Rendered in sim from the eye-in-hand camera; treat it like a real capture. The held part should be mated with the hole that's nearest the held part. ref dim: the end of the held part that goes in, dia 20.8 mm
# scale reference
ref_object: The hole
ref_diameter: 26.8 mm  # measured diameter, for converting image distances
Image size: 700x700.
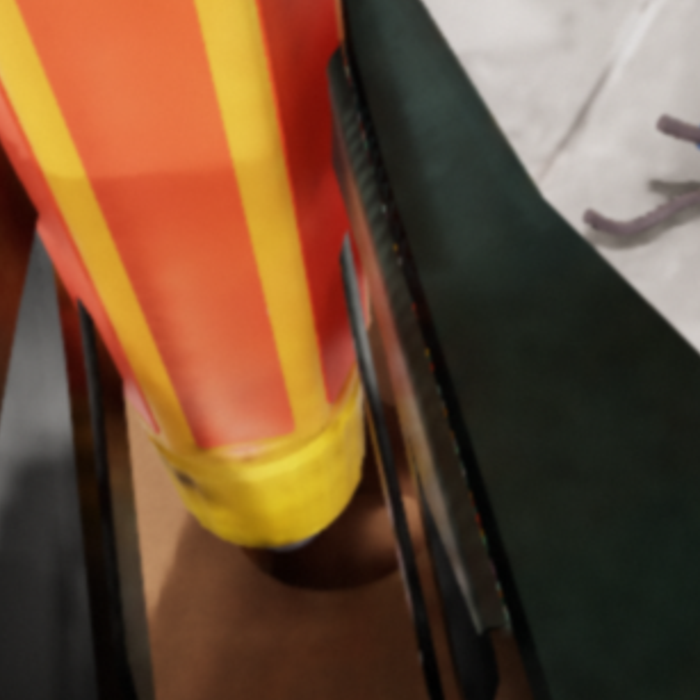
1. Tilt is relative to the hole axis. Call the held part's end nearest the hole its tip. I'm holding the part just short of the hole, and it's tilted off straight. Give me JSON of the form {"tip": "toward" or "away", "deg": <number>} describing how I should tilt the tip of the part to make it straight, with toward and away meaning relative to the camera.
{"tip": "toward", "deg": 10}
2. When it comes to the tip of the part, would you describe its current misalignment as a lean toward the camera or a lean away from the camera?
Away
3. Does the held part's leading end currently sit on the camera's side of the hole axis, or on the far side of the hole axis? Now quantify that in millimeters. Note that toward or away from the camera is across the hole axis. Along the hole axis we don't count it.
1.3 mm to the camera's side
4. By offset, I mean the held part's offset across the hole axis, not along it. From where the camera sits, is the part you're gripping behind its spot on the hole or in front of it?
In front
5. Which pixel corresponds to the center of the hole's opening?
(338, 490)
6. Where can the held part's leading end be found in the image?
(285, 512)
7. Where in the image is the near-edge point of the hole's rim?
(374, 583)
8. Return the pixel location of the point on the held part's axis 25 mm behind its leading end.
(255, 412)
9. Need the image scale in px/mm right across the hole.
8.4
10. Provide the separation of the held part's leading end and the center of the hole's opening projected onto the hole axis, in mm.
1.2
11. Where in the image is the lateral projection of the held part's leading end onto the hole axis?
(337, 484)
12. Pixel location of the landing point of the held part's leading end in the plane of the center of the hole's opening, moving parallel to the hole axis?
(287, 517)
